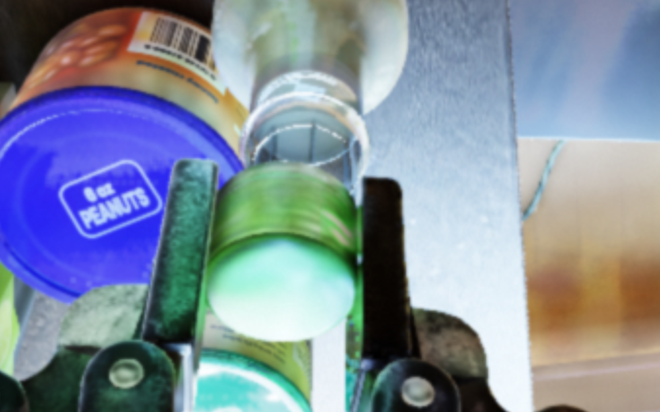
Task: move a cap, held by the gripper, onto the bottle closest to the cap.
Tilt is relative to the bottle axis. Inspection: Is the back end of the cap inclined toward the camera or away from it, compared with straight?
The back end is inclined 4° away from the camera.
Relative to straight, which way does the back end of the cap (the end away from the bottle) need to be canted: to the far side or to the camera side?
Camera side
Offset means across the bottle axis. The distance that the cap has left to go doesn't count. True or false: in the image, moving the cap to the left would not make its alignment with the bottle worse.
False
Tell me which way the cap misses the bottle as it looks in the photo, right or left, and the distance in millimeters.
Left, 3 millimeters
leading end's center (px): (284, 217)
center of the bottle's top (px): (302, 206)
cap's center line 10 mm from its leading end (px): (282, 257)
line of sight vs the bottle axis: 37°
